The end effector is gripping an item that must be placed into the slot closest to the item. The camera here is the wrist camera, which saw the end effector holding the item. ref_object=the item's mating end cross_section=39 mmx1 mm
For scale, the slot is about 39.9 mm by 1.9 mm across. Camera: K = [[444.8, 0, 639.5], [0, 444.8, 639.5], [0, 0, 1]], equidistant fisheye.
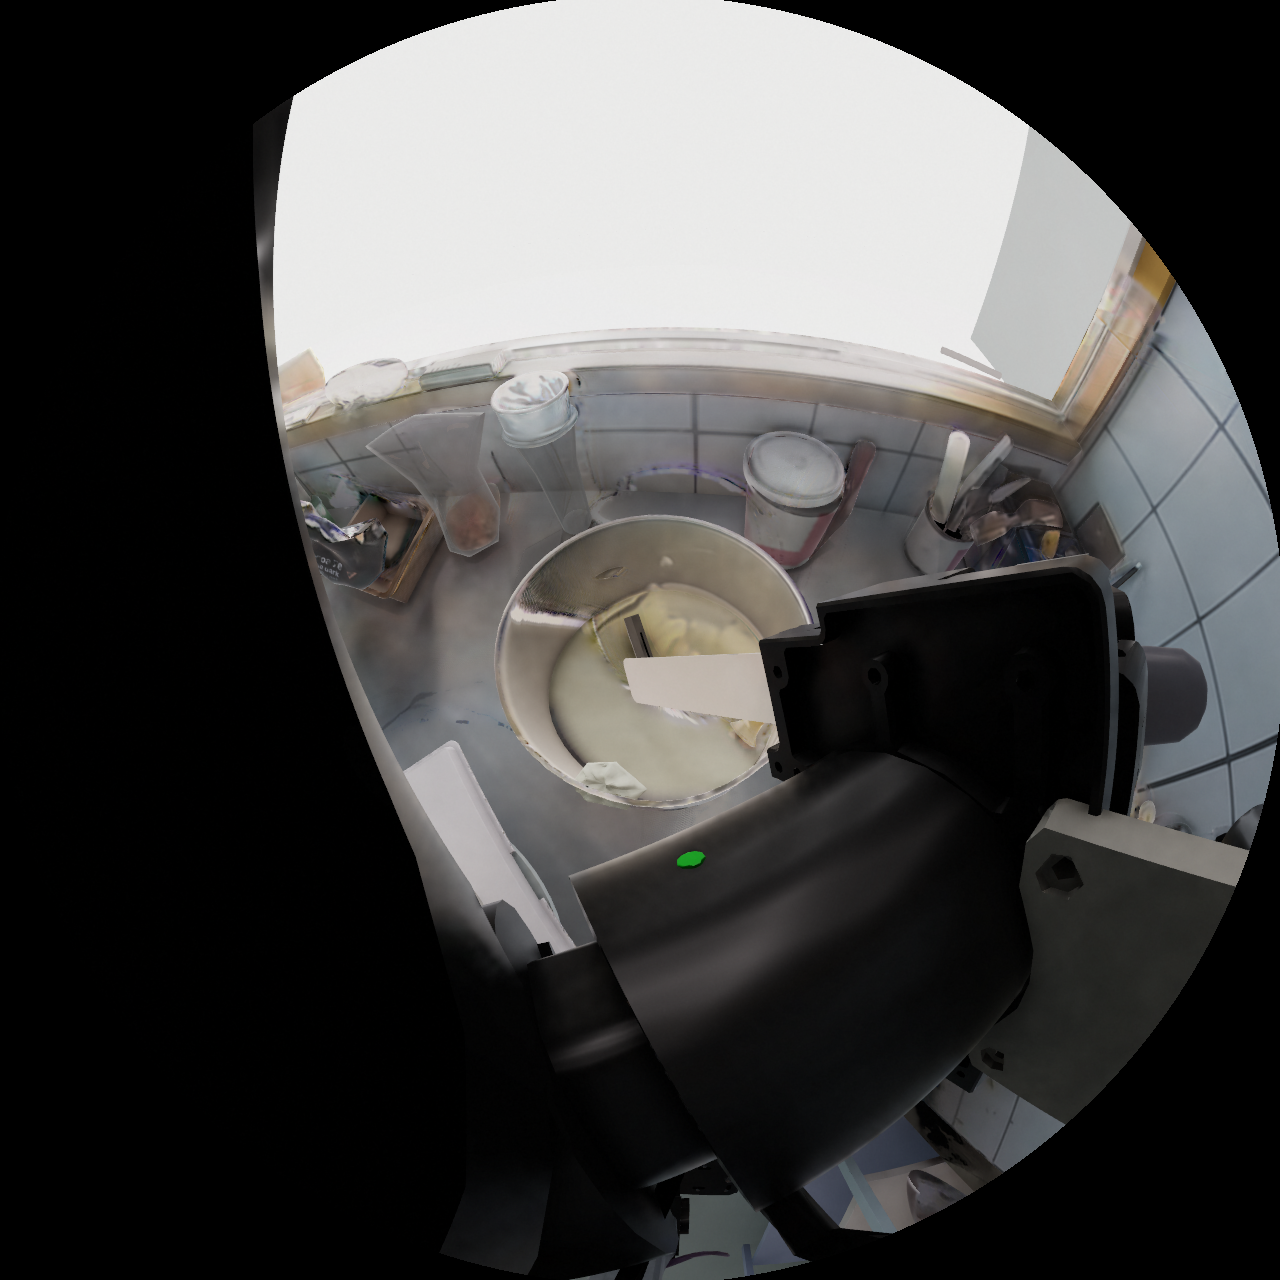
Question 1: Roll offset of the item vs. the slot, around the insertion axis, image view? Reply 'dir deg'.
cw 3.2
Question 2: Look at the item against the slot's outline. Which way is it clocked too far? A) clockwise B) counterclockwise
A
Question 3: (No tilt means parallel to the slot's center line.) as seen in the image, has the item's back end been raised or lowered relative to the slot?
it's been lowered.
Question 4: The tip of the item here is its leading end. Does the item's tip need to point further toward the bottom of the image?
Yes
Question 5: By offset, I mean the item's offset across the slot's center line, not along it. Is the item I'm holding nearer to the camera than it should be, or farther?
It's nearer than it should be.
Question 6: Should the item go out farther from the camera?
Yes
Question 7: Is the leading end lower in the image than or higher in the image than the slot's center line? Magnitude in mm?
lower, 22.0 mm
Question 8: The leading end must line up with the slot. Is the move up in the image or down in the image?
up
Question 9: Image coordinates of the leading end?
(628, 680)
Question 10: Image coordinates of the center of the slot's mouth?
(647, 653)
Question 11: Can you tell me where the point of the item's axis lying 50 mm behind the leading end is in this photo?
(655, 682)
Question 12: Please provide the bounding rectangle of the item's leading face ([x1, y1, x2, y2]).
[622, 661, 633, 698]
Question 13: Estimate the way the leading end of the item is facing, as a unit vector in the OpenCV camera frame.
[-0.44, 0.05, 0.90]
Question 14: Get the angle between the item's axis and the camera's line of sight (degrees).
24.5°
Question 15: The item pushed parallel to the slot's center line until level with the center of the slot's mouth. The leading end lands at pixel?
(624, 680)
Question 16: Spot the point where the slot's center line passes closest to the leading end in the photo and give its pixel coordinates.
(652, 652)
